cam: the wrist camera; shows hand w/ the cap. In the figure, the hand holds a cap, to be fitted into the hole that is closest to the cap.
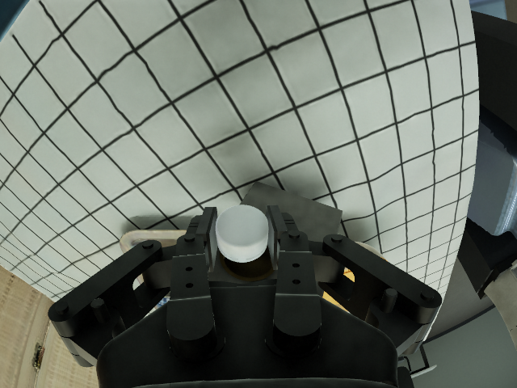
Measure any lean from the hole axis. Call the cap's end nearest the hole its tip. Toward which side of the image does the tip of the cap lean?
Right
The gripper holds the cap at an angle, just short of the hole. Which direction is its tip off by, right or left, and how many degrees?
Right, 5 degrees
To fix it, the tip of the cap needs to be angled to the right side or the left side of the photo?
It needs to be angled to the left side.
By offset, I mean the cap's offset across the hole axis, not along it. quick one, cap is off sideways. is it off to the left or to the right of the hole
to the left
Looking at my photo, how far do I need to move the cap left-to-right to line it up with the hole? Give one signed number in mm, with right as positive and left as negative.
+5.4 mm
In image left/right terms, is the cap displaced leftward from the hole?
Yes
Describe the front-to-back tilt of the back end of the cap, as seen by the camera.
Leaning toward the camera
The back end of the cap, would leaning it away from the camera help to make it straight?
Yes
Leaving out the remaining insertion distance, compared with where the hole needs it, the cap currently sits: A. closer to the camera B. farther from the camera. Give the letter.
B
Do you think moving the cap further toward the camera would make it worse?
No
